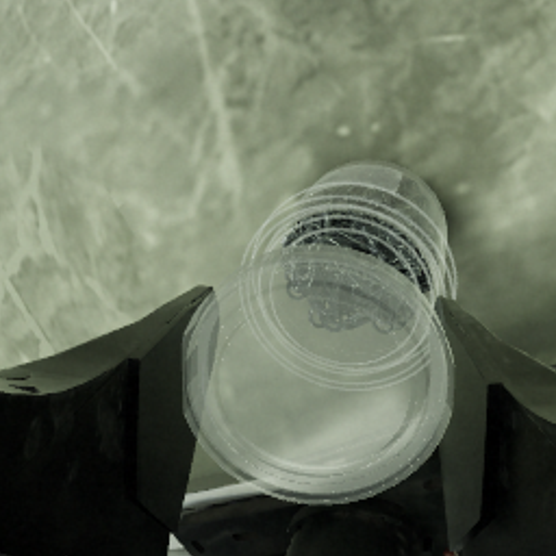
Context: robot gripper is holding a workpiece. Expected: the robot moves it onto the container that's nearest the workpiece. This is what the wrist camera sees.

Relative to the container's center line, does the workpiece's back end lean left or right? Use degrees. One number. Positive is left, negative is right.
-5
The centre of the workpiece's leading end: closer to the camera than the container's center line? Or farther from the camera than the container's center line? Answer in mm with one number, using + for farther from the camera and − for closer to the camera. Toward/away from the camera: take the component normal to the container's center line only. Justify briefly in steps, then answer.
Leading end at (317, 370), container at (343, 301)
Gap along the axis ≈ 28.9 mm
Pushed straight on, it lands at (342, 310)
Its miss has a component of 8.7 px farther from the camera
Scale that way ≈ 3.22 px/mm
Offset = 8.7 / 3.22 = 2.7 mm
So: 2.7
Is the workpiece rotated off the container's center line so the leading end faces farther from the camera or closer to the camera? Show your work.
Leading end at (317, 370)
10 mm back along its center line: (314, 389)
If it were straight, that would be at (307, 396)
The difference has a component of 8.3 px closer to the camera
At about 3.63 px/mm, that's 8.3 / 3.63 = 2.3 mm
Its back end leans asin(2.3 / 10) = 13° that way, so its leading end points farther from the camera
So: farther
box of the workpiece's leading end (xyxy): [191, 243, 447, 477]
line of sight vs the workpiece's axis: 24°
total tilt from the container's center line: 14°
